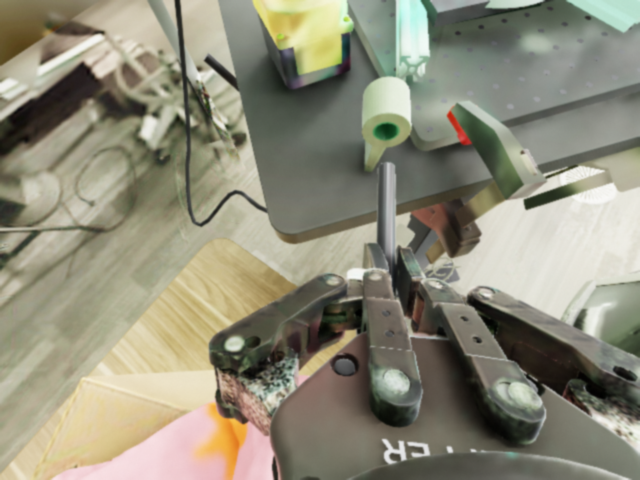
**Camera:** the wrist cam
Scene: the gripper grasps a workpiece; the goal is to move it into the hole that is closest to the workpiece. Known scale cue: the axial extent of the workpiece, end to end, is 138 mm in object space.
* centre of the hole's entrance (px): (386, 131)
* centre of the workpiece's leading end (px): (386, 166)
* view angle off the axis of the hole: 48 degrees
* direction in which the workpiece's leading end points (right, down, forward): [0.09, -0.91, 0.39]
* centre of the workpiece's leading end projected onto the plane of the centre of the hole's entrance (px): (386, 124)
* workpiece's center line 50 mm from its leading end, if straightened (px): (386, 235)

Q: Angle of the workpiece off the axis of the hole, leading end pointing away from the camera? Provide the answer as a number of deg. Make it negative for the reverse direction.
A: +1

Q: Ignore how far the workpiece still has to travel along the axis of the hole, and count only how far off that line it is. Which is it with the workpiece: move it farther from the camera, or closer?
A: Move it farther from the camera, 7 mm.

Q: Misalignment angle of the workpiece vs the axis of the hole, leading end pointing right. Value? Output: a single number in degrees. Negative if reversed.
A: 0
